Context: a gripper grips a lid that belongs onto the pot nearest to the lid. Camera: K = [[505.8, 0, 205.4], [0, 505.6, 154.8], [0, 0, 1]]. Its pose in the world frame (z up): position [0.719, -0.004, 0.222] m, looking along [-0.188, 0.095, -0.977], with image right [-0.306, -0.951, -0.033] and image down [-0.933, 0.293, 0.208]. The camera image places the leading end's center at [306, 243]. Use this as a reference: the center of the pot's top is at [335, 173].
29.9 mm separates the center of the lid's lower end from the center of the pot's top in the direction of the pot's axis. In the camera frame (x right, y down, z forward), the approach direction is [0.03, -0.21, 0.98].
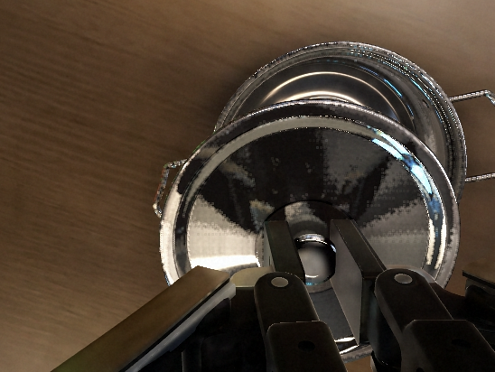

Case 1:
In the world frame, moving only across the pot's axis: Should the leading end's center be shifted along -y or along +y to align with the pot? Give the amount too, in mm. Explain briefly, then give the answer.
Move right ≈ 15.3 mm, along [-0.31, -0.95, 0.00]
Move down in the image ≈ -16.7 mm, along [-0.95, 0.31, 0.00]
y: 15.3 × -0.95 + -16.7 × 0.31 = -19.7 mm
Answer: -y, 19.7 mm
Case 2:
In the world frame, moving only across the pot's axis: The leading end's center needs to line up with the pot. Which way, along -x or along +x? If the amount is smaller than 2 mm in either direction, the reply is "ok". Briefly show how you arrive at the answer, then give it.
Move right ≈ 15.3 mm, along [-0.31, -0.95, 0.00]
Move down in the image ≈ -16.7 mm, along [-0.95, 0.31, 0.00]
x: 15.3 × -0.31 + -16.7 × -0.95 = 11.1 mm
Answer: +x
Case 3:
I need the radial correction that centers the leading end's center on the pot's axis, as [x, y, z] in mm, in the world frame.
[11.2, -19.6, 0.0]
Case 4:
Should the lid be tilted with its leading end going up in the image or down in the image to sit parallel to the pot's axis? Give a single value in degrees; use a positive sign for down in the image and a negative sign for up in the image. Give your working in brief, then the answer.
Leading end at [306, 243]
10 mm back along its center line: [310, 257]
If it were straight, that would be at [311, 254]
The difference has a component of 3.0 px down in the image
At about 2.95 px/mm, that's 3.0 / 2.95 = 1.0 mm
Its tail end leans asin(1.0 / 10) = 6° that way, so its leading end points up in the image
Answer: +6
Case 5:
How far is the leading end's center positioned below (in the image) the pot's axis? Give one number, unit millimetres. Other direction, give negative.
+16.7
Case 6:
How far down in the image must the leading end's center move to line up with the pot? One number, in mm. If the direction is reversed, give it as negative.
-16.7
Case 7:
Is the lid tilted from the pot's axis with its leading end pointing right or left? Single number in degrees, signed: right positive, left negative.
+1
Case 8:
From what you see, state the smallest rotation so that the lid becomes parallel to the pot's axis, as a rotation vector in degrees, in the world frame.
[2, 5, 0]
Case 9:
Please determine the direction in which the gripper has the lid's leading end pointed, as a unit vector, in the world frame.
[0.09, -0.04, -0.99]
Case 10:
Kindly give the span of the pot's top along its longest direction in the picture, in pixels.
264 px
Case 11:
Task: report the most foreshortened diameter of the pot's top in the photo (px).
248 px
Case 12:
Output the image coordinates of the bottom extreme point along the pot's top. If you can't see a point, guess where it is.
[328, 293]
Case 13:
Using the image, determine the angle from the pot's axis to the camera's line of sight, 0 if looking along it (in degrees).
19°
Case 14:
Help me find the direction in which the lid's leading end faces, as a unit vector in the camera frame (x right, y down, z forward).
[0.04, -0.31, 0.95]
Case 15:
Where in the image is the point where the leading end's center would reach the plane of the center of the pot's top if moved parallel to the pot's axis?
[294, 214]
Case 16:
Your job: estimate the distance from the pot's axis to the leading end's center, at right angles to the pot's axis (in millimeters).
22.6 mm
